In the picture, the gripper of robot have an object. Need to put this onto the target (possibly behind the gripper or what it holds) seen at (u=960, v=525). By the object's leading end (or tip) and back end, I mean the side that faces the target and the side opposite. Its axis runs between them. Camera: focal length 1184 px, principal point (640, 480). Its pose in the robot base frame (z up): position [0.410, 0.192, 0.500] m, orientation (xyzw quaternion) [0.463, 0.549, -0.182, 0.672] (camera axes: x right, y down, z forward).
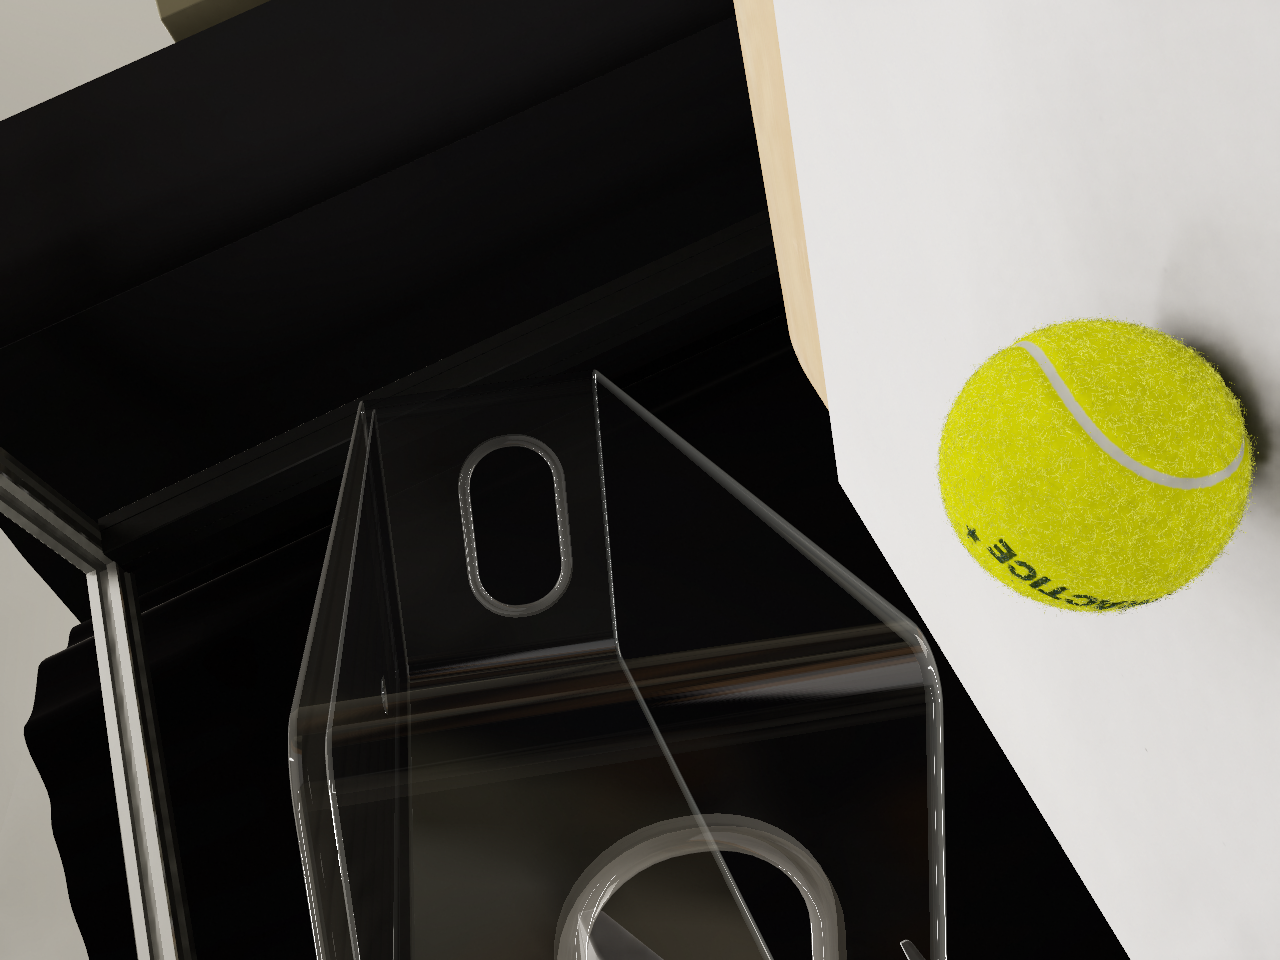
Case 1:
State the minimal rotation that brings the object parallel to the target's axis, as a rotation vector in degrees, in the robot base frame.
[-3, 20, 0]
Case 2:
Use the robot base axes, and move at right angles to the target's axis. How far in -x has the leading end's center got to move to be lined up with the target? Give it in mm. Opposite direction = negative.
+0.6
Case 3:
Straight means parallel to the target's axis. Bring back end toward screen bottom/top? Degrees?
Toward screen bottom, 16°
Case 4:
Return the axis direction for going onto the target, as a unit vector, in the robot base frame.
[0.00, 0.00, -1.00]
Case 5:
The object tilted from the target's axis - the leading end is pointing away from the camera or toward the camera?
Away
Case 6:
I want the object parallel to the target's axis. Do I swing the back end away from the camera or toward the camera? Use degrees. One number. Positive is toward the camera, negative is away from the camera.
-11
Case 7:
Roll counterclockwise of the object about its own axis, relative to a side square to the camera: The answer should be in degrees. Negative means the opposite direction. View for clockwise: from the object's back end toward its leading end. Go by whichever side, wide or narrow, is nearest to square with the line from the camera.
-22
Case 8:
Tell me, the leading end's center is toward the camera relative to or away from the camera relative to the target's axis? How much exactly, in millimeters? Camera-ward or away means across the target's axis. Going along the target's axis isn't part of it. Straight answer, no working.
Away, 0.5 mm
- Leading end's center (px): (700, 649)
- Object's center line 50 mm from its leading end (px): (477, 682)
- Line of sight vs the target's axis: 75°
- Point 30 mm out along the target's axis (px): (840, 581)
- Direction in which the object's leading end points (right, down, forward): [0.98, -0.12, 0.17]
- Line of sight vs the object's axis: 78°
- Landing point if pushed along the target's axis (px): (960, 527)
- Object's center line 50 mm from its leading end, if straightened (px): (498, 744)
